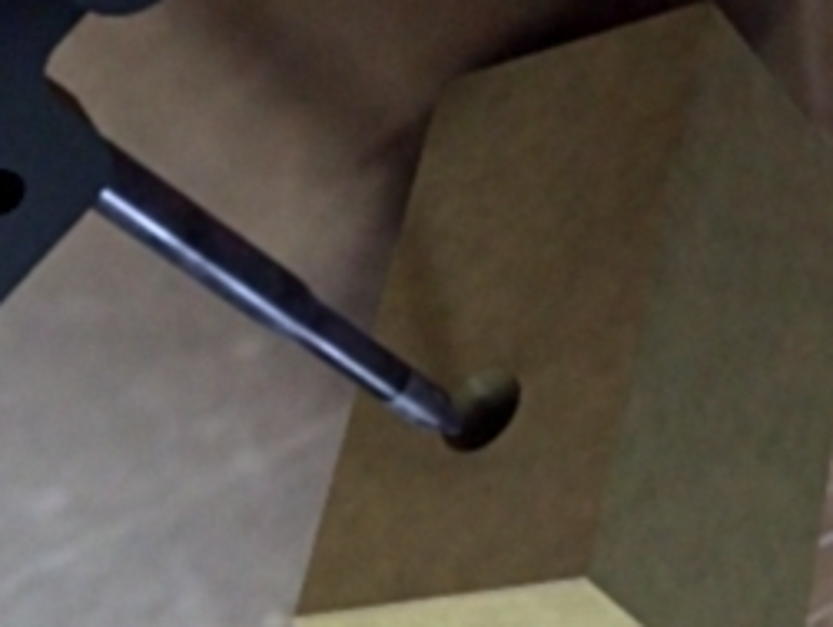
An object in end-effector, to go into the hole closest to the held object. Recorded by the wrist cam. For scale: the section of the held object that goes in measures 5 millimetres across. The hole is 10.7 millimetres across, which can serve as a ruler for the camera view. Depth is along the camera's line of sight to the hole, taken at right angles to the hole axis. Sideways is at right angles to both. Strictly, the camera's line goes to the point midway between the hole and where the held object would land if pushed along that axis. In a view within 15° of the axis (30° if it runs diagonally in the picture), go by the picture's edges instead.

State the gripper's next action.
Tilt the object's rear end 4 degrees up in the image, pivoting on its leading end. Shift the object 3.0 mm up in the image. Then push it straight in.
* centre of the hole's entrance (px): (480, 410)
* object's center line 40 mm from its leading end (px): (197, 243)
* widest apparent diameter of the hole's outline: 99 px
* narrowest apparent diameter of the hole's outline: 62 px
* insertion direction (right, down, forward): [0.56, 0.50, 0.66]
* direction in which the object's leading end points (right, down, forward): [0.60, 0.43, 0.68]
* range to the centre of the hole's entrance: 23.8 cm
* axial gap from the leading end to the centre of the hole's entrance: 0.8 mm
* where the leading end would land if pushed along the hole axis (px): (462, 431)
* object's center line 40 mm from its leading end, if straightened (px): (214, 216)
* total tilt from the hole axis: 4 degrees
